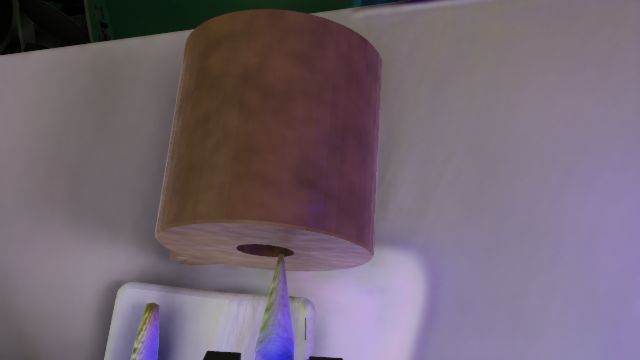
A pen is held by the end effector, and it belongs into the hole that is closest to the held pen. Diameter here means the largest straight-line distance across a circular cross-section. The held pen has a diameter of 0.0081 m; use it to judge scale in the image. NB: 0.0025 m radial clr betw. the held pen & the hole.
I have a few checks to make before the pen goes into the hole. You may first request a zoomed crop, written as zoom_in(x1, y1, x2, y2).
zoom_in(200, 190, 370, 360)
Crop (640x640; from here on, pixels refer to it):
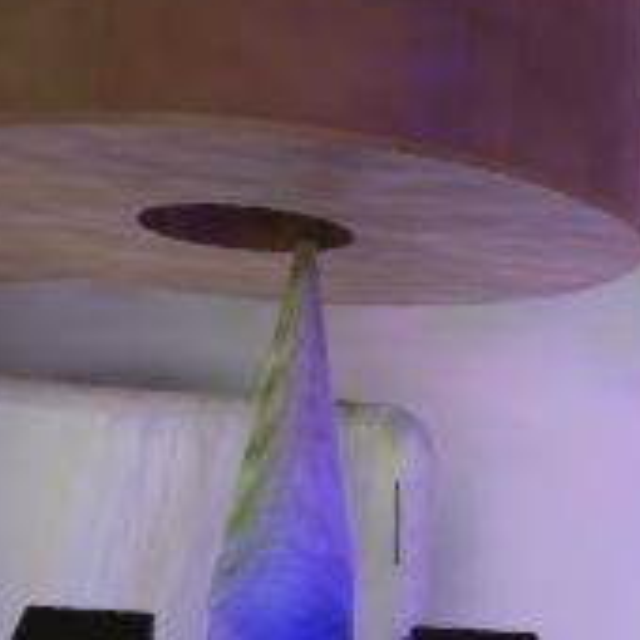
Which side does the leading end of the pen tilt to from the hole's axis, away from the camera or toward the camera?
Away
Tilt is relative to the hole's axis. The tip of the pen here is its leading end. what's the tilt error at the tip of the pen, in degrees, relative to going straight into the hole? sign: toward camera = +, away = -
-15.6°
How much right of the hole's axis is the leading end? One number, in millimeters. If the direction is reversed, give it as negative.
+3.7
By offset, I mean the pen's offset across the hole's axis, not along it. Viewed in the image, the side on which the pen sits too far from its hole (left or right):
Right
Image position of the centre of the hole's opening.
(245, 228)
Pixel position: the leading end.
(306, 246)
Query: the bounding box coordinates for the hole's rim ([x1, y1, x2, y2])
[137, 203, 353, 252]
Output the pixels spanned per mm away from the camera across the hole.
3.4
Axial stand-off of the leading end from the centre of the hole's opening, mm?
0.9 mm
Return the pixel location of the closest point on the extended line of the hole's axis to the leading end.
(244, 244)
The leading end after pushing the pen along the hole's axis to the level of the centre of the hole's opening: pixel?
(307, 231)
